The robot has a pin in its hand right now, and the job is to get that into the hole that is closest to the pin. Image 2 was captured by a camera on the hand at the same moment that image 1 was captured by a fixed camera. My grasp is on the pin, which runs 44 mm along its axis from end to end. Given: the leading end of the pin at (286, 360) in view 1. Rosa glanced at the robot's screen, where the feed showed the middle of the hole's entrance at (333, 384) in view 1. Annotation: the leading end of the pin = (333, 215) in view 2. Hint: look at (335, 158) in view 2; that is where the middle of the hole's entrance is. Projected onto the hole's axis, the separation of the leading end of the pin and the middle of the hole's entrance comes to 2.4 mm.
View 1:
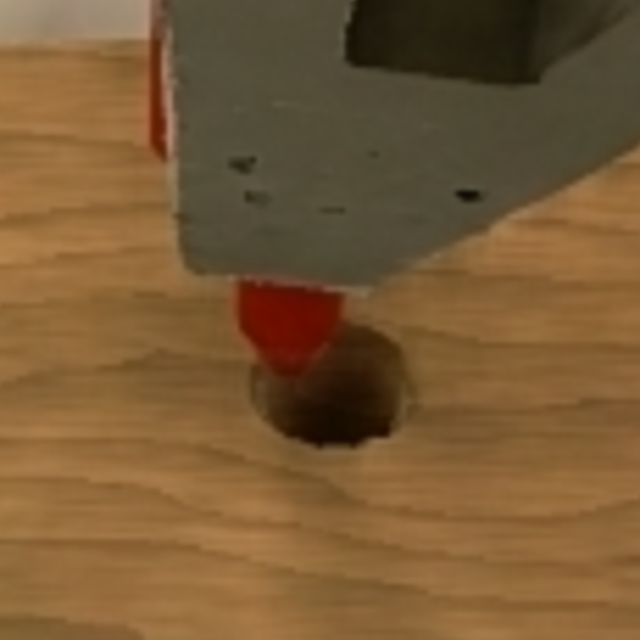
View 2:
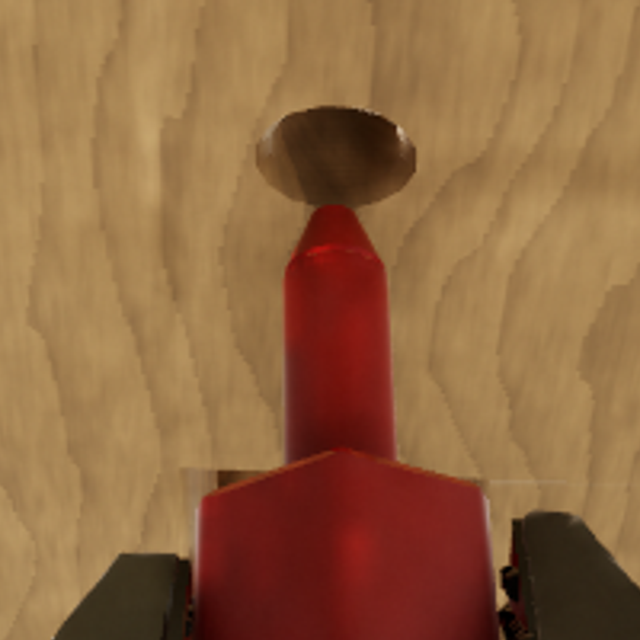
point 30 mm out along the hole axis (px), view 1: (350, 61)
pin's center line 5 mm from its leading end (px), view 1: (289, 310)
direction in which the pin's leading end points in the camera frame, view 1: [0.01, 0.65, 0.76]
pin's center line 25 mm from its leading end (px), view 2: (344, 572)
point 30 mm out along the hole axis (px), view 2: (320, 588)
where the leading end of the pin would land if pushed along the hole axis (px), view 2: (334, 186)
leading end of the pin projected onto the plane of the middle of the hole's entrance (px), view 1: (285, 384)
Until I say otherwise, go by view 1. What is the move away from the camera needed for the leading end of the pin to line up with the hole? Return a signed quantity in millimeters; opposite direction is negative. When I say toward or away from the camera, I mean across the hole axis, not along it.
0.3
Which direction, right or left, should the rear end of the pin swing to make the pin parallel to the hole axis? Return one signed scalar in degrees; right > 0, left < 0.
0
